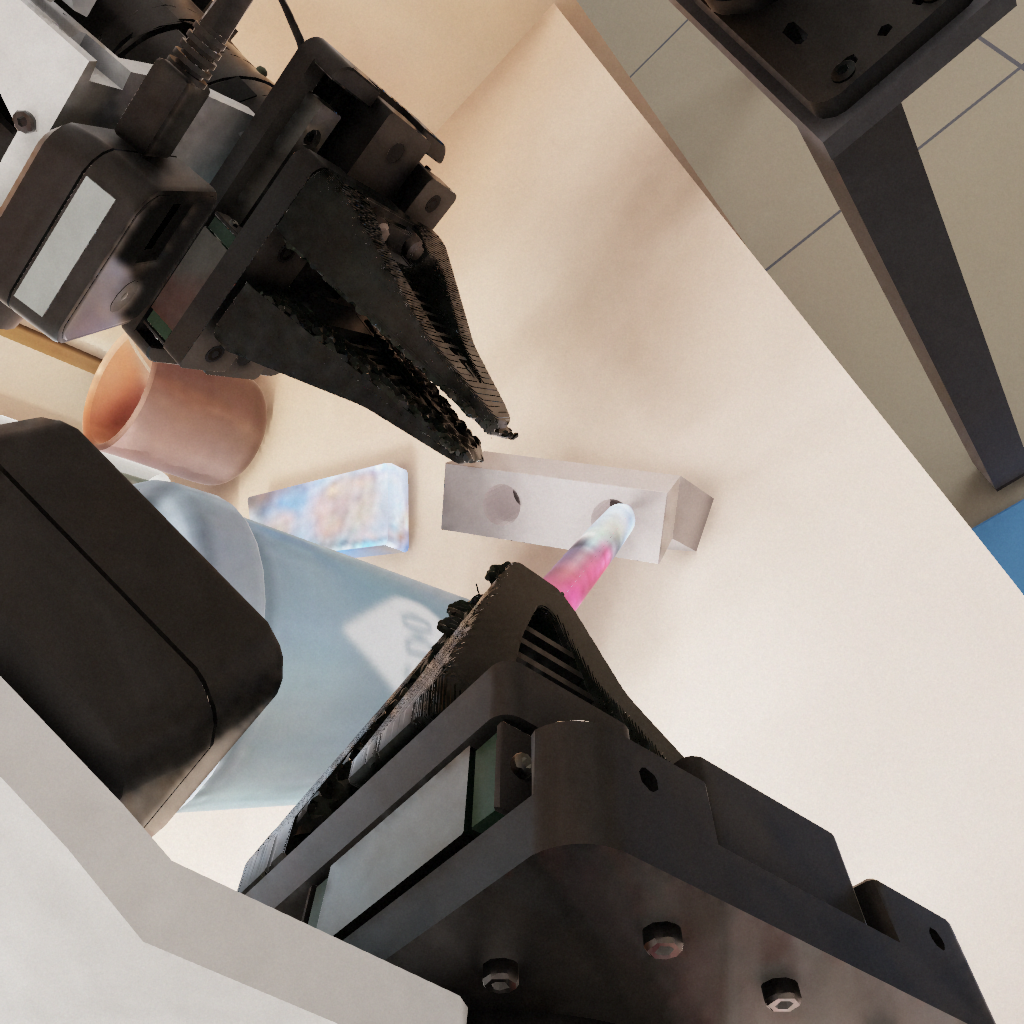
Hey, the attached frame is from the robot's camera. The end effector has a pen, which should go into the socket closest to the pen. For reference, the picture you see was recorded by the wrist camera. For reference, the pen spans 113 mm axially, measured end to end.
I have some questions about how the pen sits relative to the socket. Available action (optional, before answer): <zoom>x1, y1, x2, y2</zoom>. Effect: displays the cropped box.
<zoom>560, 440, 710, 590</zoom>
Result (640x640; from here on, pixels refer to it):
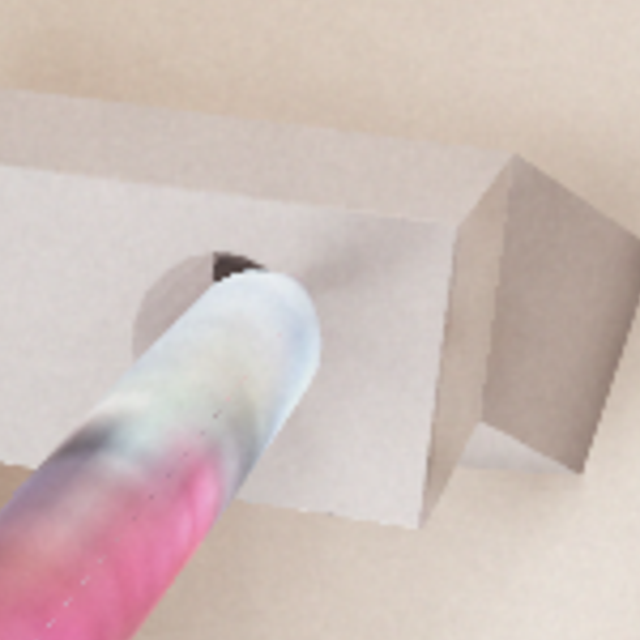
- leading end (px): [288, 300]
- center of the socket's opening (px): [218, 345]
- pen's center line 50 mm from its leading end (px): [117, 510]
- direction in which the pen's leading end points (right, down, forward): [0.36, -0.28, 0.89]
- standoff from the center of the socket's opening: 4.0 mm
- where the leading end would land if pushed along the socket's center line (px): [296, 291]

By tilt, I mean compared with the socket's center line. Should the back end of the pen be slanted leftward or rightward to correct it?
It should be slanted rightward.

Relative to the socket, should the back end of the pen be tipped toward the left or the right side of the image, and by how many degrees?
Toward the right side, 3.5 degrees

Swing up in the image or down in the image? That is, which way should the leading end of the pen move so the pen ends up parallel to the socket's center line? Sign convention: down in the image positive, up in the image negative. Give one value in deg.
6.2

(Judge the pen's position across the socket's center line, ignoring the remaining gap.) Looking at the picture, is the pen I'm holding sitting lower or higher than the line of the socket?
higher

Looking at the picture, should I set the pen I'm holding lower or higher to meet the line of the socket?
lower
